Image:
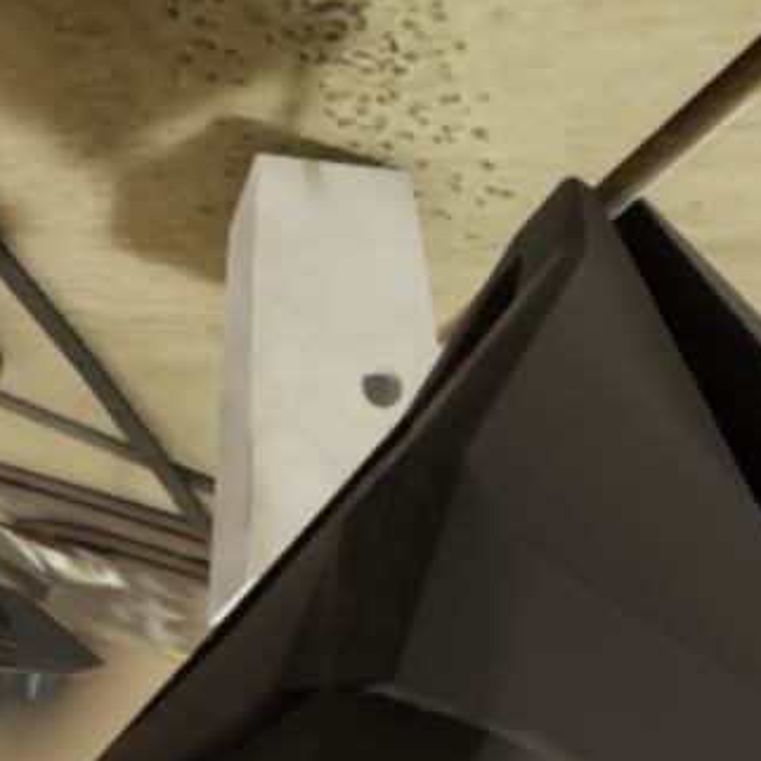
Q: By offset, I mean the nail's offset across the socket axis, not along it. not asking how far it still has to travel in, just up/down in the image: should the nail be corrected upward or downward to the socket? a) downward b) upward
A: b
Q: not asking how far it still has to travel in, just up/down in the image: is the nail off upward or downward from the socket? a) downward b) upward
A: a
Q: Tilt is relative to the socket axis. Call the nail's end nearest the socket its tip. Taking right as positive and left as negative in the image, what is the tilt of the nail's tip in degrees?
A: -3°
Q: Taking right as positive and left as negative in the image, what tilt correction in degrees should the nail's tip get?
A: 3°
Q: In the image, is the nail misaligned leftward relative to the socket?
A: No
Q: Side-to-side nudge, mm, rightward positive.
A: -1.5 mm
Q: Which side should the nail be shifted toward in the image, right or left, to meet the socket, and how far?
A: Left, 1.5 mm
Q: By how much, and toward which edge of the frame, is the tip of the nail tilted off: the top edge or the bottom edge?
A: 3° toward the top edge
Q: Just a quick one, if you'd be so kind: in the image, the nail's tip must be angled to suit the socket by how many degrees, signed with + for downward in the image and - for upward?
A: +3°
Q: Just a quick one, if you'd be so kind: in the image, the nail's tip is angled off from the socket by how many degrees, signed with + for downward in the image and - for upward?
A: -3°
